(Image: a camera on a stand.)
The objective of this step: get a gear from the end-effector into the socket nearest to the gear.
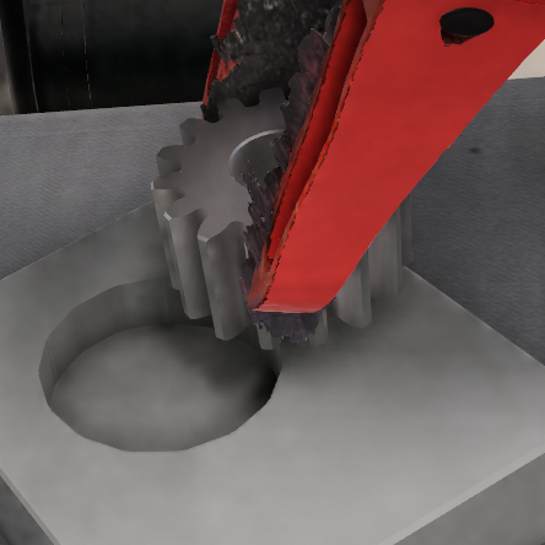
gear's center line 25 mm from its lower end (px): (275, 161)
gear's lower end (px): (288, 264)
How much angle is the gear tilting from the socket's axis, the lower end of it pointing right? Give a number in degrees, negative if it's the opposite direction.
+5
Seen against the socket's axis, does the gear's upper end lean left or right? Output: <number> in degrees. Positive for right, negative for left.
-5
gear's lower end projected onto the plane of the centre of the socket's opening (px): (288, 285)
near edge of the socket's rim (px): (158, 453)
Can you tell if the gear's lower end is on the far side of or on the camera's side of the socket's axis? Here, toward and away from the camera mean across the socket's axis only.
far side
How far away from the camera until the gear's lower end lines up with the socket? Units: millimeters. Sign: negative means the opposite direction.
-17.2
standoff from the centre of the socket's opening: 5.4 mm
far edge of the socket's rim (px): (157, 277)
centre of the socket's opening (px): (157, 359)
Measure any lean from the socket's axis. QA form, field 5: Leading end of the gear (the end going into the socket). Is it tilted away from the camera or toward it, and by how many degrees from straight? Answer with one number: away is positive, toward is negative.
2°
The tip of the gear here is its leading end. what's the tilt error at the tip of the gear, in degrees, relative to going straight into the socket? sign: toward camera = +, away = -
-2°
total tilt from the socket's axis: 5°
